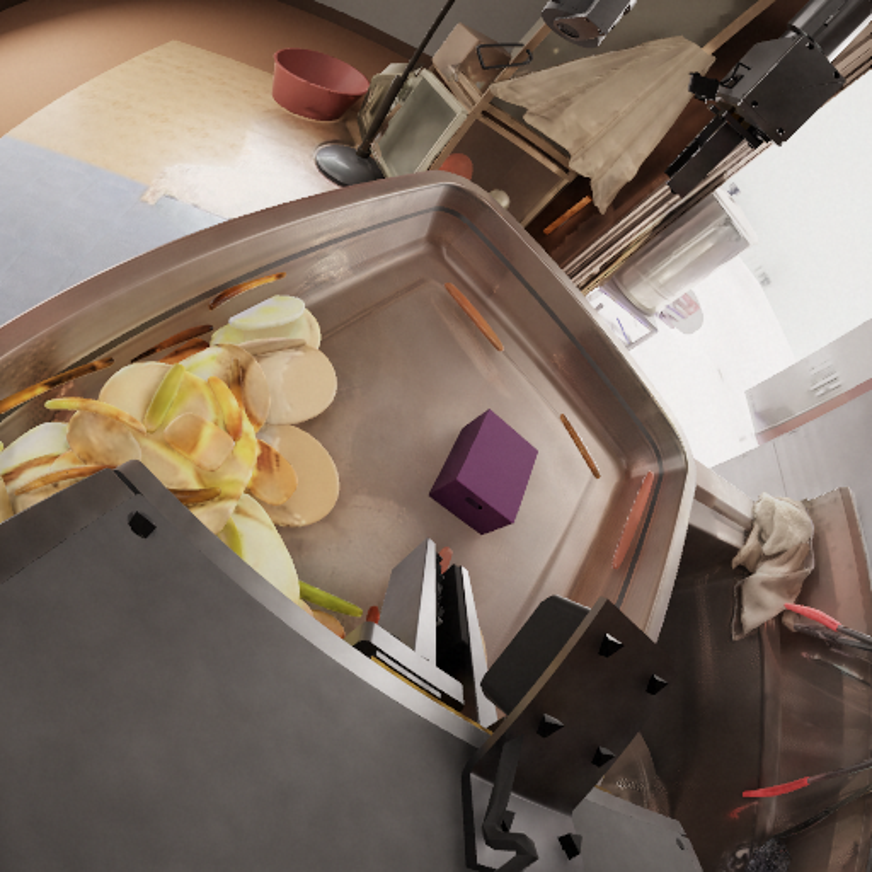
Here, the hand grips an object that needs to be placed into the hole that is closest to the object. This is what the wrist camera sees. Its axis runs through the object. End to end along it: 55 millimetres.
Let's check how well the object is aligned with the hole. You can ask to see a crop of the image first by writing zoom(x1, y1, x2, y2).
zoom(390, 420, 570, 600)
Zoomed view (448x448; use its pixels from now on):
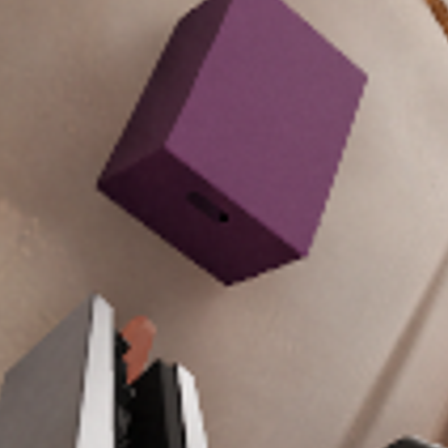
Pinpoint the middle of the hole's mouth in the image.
(207, 207)
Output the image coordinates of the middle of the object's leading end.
(146, 319)
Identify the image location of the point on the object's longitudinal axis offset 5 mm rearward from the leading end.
(134, 343)
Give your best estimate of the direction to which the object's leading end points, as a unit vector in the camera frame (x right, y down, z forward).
[0.43, -0.66, 0.61]
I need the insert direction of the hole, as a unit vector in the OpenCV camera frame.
[0.38, -0.69, 0.62]
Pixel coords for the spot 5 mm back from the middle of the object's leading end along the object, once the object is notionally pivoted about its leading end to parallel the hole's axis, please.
(135, 344)
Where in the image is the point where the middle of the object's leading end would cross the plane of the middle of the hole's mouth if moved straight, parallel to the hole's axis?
(191, 216)
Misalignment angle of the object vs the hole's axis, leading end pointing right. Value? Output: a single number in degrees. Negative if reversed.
3
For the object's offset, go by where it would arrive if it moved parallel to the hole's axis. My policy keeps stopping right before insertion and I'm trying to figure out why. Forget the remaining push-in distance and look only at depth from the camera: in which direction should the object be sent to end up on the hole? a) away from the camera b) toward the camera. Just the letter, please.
b
